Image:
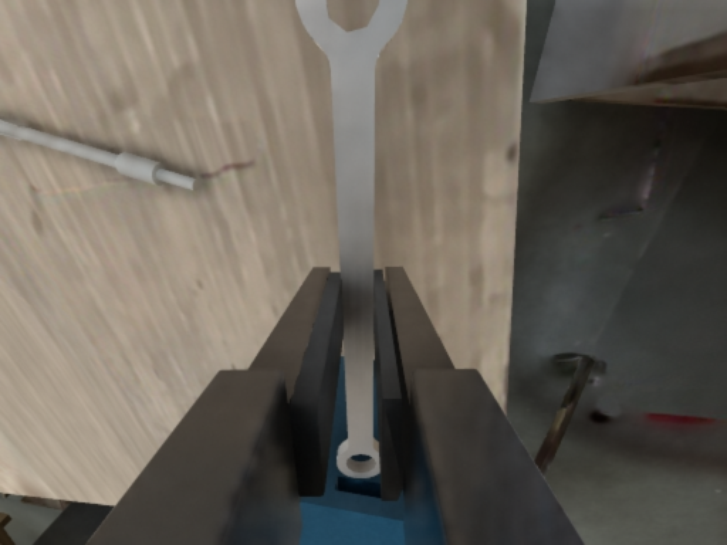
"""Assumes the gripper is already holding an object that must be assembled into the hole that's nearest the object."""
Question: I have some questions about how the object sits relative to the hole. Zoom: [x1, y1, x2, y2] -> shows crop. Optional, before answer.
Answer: [250, 360, 430, 540]
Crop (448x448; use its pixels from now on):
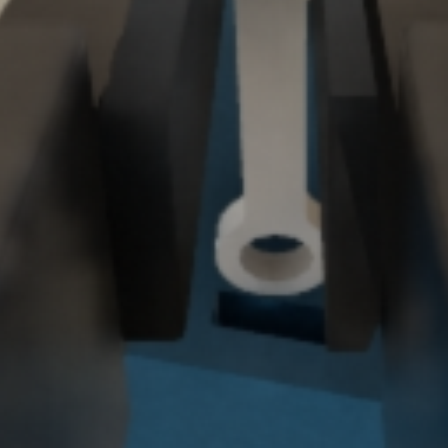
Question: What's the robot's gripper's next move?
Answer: Turn the object 9° clockwise, as seen from its tail end. Shift the object 0.5 mm left and 2.8 mm to the near side. Then guide it straight in.
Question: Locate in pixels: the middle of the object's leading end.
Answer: (277, 281)
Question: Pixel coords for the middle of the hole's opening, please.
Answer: (273, 317)
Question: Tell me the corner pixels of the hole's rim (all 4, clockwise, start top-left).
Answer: (217, 289), (335, 310), (331, 346), (209, 324)
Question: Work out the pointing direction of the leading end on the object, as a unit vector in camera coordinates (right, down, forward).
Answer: [0.01, 0.90, 0.44]
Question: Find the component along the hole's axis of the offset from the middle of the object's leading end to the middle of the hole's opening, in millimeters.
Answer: 2.8 mm
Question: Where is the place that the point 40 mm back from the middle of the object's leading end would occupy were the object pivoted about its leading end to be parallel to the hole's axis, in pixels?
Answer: (277, 44)
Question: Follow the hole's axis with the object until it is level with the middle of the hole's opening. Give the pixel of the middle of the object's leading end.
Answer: (277, 294)
